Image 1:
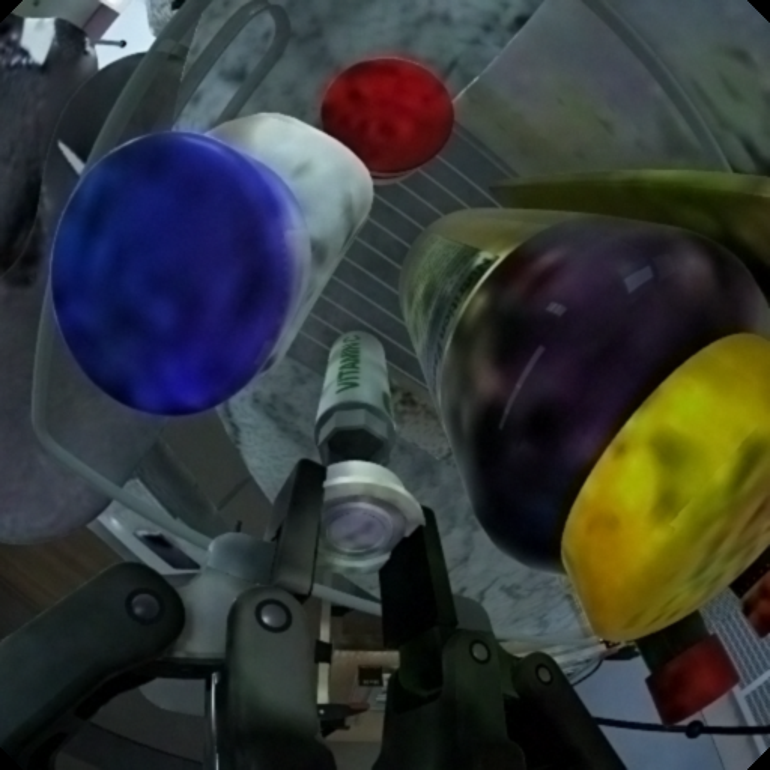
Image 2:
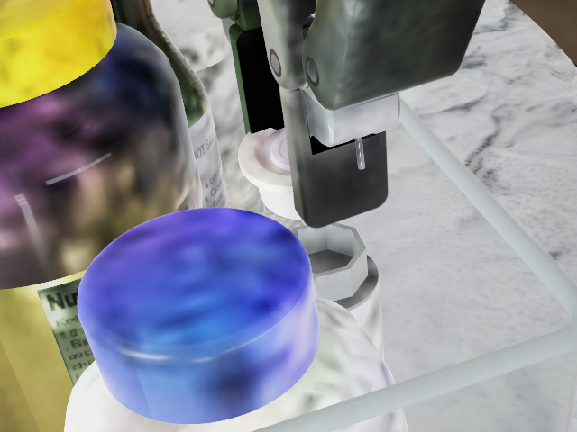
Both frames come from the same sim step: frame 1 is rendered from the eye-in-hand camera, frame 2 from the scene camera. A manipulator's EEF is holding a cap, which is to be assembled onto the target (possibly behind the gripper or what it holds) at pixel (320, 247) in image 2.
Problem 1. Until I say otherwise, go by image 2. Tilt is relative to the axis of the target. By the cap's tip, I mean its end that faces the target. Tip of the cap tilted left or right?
Right
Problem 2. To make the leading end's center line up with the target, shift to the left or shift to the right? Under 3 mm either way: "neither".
neither
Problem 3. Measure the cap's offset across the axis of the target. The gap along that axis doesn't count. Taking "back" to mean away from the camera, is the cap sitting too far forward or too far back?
too far back
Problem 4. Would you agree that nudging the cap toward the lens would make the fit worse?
No
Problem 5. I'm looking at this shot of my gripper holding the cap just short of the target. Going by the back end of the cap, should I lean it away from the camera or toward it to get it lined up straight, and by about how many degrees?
Away from the camera, 2°
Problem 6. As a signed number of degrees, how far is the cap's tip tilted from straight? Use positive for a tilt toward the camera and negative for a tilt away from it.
-2°
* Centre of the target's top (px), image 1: [354, 454]
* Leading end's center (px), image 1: [354, 501]
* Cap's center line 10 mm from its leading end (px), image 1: [355, 526]
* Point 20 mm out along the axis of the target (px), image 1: [353, 499]
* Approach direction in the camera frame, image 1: [-0.06, -0.45, 0.89]
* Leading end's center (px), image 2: [316, 185]
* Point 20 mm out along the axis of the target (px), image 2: [313, 186]
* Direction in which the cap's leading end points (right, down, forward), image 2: [0.18, 0.77, 0.62]
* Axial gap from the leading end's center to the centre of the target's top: 0.0192 m
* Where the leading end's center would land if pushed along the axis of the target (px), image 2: [323, 244]
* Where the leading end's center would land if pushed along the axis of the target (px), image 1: [355, 458]
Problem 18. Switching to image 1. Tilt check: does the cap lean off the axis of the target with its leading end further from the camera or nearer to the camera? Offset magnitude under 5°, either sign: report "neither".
neither
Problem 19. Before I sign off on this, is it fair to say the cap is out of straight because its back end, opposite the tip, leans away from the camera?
No
